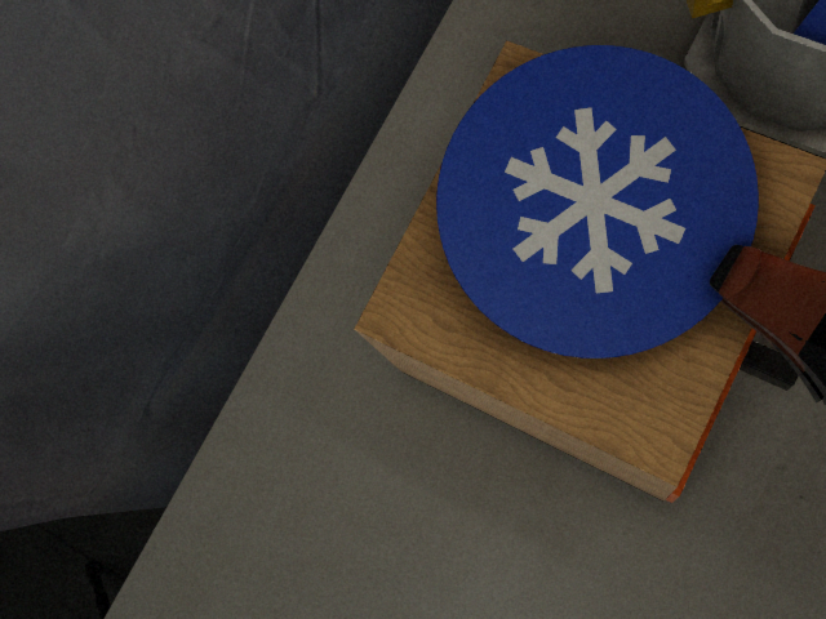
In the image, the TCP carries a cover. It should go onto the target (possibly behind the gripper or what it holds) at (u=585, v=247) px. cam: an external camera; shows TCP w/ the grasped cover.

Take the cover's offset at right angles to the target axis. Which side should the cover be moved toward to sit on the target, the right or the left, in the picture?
left
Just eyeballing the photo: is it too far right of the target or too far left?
It's too far right.
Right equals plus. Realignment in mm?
-5.0 mm
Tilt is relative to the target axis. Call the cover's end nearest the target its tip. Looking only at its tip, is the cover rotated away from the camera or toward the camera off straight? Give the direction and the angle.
Away from the camera, 10°
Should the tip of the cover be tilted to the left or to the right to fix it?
The tip should be tilted to the right.
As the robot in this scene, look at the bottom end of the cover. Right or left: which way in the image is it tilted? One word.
left
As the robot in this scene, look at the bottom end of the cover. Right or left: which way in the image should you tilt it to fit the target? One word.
right
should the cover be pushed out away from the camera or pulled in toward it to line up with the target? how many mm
pulled in toward the camera, 15.1 mm
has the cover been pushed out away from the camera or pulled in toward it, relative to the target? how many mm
pushed out away from the camera, 15.1 mm
